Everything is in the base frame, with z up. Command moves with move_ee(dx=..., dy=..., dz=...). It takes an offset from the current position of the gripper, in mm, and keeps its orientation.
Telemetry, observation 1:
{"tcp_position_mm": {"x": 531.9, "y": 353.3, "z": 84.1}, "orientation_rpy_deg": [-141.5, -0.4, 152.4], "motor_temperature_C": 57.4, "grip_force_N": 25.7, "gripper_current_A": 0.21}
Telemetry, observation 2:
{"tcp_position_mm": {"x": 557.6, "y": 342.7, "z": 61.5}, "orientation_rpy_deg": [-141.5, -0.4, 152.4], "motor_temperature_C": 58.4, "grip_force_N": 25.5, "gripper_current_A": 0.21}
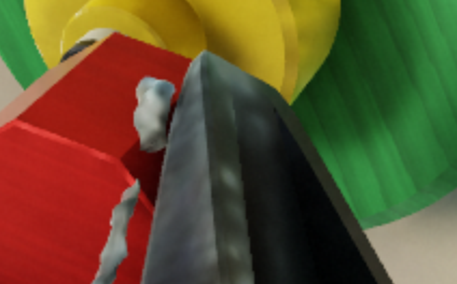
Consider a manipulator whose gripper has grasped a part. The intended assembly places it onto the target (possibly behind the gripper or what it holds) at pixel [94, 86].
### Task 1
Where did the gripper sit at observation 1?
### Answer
{"x": 531.9, "y": 353.3, "z": 84.1}
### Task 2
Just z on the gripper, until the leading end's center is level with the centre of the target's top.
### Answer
move_ee(dx=0.0, dy=0.0, dz=-8.9)
